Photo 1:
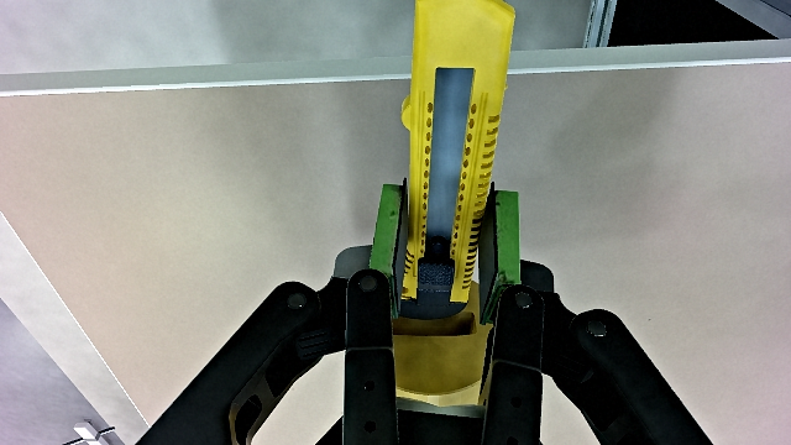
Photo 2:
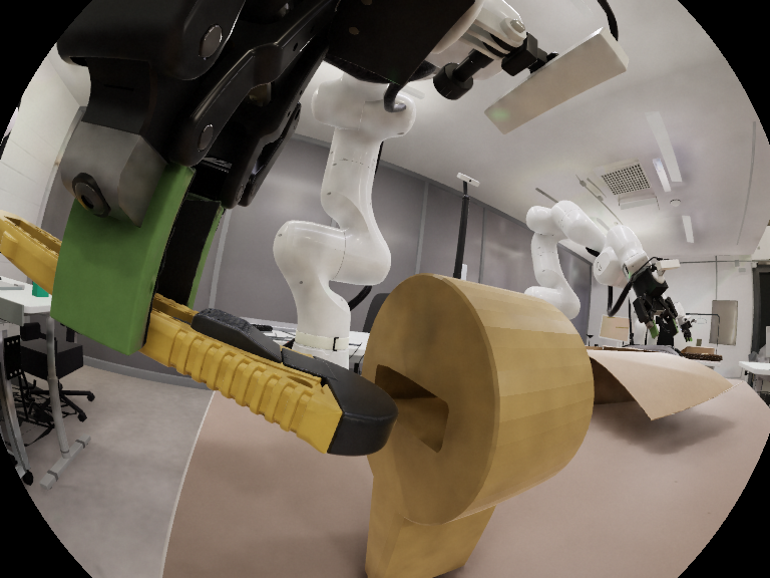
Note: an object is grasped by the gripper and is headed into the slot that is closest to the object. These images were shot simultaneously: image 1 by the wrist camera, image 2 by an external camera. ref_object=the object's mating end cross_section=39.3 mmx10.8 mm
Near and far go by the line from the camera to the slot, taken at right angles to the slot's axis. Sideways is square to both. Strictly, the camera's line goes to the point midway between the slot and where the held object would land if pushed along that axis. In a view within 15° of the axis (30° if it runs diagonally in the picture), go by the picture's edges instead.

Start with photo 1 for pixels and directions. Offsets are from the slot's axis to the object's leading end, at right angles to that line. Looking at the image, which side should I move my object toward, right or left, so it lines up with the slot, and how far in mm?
Right, 4 mm
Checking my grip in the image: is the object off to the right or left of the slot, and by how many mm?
Left, 4 mm
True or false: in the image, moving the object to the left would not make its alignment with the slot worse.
False
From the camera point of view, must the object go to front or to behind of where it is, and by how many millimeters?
To front, 2 mm
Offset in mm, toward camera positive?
-2 mm
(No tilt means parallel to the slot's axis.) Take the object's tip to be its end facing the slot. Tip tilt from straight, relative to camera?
14° away from the camera.
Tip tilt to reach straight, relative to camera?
14° toward the camera.
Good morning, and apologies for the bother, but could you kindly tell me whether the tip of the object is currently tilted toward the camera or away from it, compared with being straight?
Away
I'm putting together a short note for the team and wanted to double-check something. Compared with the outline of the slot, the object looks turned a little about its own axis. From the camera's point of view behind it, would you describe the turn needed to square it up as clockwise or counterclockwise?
Counterclockwise
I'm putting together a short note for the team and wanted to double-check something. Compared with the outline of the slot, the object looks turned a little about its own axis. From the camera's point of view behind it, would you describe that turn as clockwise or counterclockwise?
Clockwise
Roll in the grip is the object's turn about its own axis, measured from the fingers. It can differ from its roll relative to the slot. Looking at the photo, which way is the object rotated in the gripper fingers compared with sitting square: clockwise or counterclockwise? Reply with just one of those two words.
counterclockwise
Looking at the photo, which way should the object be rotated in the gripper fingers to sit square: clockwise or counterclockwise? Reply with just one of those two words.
clockwise
